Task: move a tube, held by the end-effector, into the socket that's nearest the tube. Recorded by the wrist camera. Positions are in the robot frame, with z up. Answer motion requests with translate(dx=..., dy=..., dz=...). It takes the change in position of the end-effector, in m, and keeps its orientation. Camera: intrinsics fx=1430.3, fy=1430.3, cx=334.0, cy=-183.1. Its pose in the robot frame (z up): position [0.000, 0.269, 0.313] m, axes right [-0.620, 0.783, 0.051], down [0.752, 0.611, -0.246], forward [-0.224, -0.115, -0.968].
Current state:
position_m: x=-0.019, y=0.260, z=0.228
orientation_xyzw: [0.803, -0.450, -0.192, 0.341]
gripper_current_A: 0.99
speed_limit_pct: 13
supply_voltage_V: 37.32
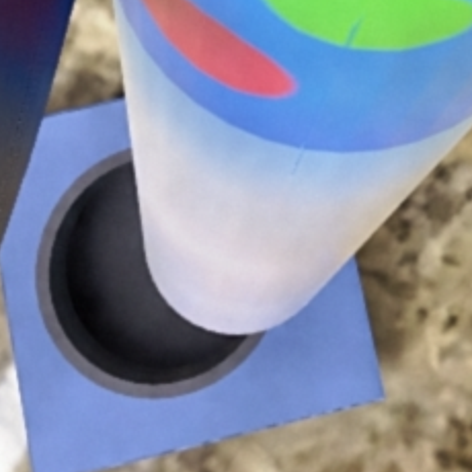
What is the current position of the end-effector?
x=-0.019, y=0.260, z=0.228

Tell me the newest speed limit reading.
13%
